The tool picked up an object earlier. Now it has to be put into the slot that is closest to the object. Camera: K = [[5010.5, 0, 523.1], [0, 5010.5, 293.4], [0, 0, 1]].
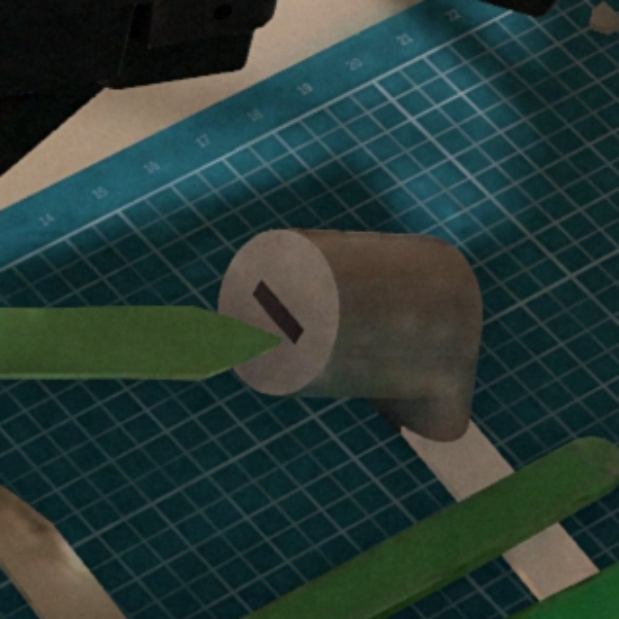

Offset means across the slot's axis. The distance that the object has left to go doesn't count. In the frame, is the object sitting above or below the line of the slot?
Below
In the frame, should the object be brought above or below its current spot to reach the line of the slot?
Above
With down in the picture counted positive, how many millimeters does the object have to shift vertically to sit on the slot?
-4 mm
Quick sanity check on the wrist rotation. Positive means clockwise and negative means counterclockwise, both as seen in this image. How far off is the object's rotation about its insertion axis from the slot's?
27°
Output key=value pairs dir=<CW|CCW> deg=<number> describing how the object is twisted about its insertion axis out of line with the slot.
dir=CW deg=27
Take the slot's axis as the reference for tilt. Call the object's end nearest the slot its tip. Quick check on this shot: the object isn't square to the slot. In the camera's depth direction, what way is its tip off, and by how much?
Toward the camera, 11°
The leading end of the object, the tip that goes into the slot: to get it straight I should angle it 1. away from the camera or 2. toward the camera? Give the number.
1
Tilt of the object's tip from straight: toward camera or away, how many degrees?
Toward, 11°
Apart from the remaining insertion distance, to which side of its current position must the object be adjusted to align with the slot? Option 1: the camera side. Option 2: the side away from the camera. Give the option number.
2
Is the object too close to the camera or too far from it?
Too close
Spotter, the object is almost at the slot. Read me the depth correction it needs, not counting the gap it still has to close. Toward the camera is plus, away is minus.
-2 mm
